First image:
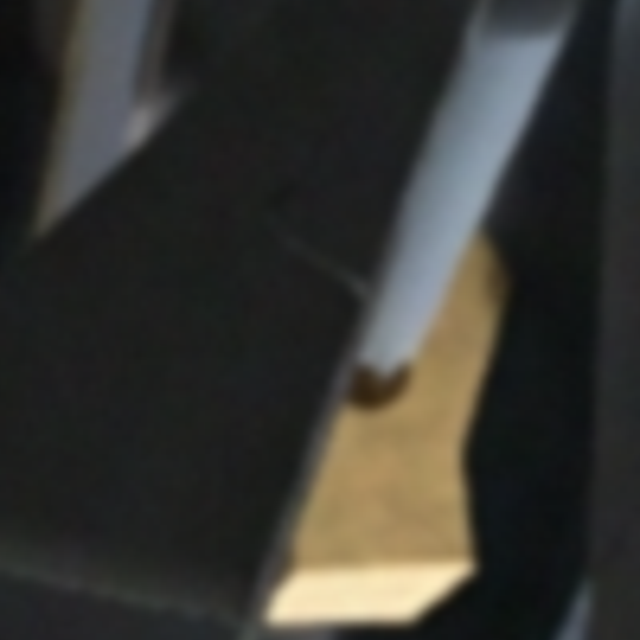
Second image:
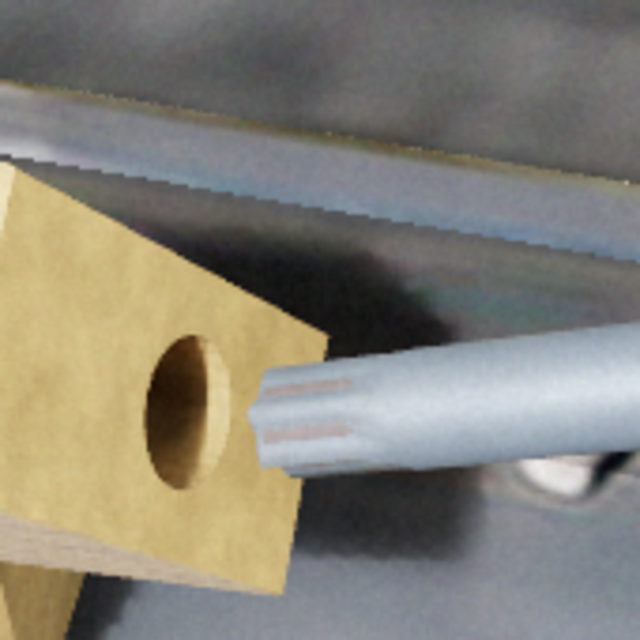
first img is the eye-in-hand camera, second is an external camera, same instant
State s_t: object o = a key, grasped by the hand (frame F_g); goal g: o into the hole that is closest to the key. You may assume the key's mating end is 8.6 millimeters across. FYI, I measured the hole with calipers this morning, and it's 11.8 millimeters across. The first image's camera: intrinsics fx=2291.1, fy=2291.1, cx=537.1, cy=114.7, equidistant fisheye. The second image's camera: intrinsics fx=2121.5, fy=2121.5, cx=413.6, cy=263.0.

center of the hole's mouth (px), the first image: (365, 365)
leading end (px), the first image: (381, 343)
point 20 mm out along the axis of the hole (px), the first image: (407, 312)
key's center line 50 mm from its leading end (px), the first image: (435, 214)
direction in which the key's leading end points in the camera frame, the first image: [-0.17, 0.35, 0.92]
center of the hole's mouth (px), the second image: (188, 412)
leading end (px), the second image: (272, 424)
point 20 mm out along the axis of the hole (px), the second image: (424, 432)
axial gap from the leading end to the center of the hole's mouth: 7.2 mm
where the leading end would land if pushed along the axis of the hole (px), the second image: (191, 417)
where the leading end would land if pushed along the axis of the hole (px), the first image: (367, 361)
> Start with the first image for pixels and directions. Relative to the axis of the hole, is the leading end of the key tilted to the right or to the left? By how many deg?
right, 8°
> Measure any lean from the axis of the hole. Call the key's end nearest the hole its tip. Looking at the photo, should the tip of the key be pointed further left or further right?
It should be pointed further left.
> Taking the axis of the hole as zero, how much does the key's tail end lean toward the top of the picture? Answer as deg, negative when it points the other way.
-4
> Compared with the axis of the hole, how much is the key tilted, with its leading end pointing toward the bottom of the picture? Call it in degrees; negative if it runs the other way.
-4
